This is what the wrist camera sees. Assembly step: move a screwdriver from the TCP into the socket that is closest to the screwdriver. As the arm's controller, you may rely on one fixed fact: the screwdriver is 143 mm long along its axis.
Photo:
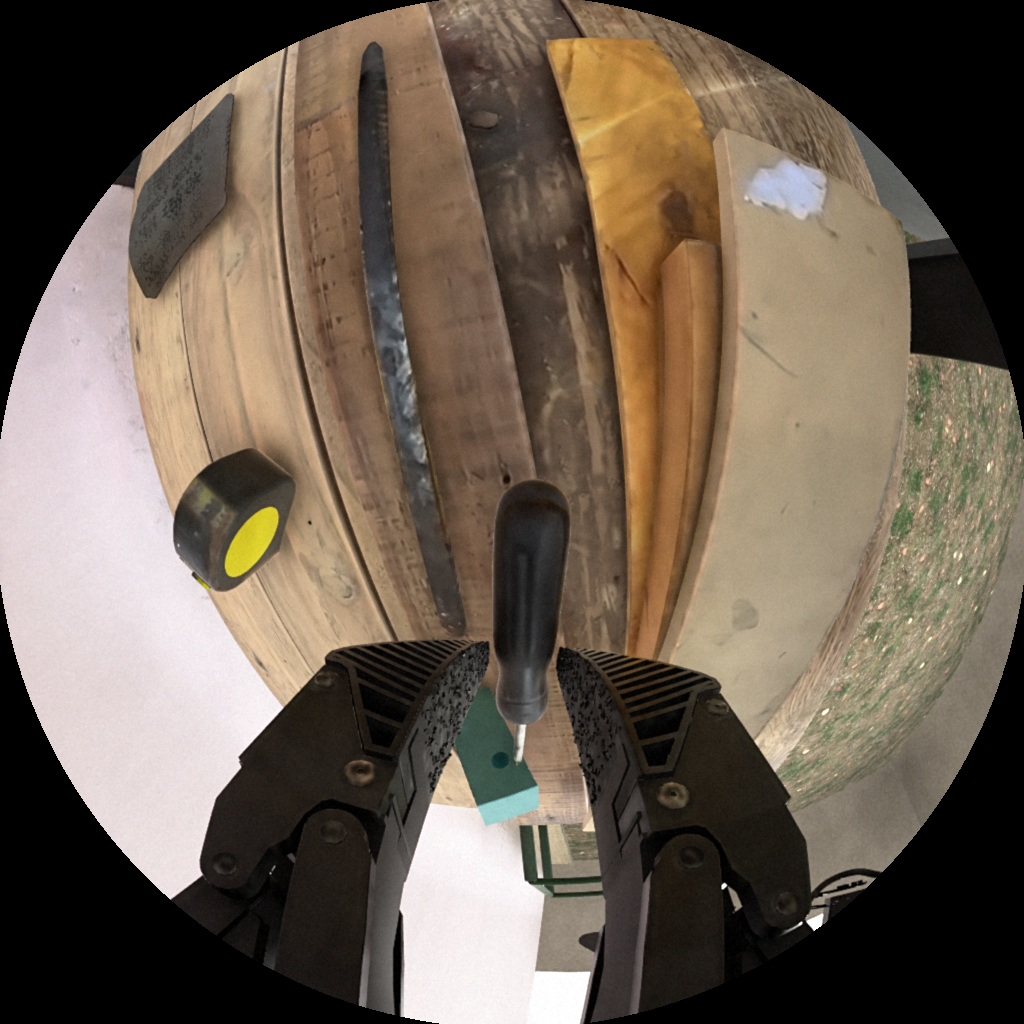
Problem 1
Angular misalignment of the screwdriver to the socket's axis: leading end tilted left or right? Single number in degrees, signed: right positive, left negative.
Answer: -5
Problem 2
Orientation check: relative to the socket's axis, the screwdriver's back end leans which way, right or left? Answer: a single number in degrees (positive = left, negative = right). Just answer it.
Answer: -5
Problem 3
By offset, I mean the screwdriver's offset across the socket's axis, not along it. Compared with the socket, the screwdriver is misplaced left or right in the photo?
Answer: Right
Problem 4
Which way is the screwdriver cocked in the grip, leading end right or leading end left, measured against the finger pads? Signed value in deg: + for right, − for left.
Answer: 1
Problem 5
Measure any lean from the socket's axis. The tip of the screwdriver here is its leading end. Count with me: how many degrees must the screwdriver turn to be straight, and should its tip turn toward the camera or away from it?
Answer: 2 degrees, toward the camera.
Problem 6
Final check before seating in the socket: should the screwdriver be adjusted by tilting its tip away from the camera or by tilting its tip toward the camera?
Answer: It should be adjusted by tilting its tip 2° toward the camera.
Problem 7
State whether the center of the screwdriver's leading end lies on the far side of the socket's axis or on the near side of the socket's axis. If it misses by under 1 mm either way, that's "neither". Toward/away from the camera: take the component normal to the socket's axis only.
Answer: Near side
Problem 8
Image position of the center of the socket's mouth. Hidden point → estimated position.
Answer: (500, 760)
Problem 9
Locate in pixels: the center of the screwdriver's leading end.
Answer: (517, 764)
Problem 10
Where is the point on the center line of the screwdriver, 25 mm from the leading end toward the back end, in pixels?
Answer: (519, 742)
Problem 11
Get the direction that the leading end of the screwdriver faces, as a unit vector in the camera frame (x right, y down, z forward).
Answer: [-0.03, 0.91, 0.41]
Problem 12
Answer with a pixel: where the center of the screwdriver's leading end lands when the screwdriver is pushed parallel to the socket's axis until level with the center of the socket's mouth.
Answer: (517, 765)
